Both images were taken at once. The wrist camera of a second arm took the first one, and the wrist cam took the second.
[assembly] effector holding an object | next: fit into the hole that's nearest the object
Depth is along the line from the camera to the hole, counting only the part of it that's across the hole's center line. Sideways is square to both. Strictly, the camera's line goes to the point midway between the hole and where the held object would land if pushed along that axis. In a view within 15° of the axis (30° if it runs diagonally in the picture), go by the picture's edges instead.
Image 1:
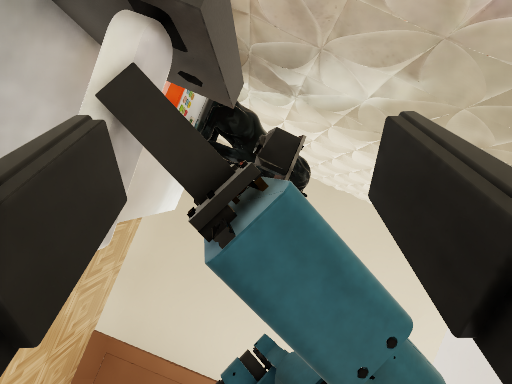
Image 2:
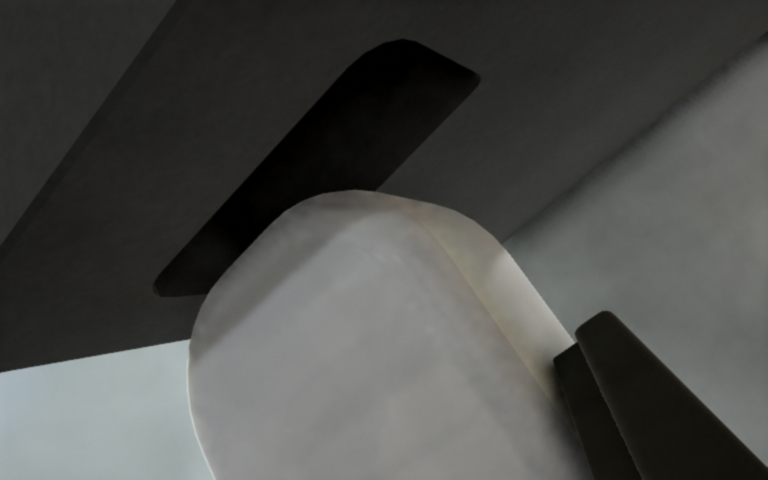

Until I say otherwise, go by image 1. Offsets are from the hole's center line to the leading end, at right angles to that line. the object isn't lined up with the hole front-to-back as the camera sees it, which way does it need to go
back, away from the camera
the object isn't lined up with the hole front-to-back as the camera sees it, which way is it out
forward, toward the camera
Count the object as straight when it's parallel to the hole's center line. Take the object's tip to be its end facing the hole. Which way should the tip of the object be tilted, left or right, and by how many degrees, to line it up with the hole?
Right, 3.8 degrees
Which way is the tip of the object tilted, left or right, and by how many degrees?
Left, 3.8 degrees
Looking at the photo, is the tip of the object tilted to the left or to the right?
To the left.
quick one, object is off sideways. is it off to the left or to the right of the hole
to the left
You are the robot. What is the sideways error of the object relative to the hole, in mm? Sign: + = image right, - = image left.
-4.4 mm
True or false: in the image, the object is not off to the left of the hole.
False
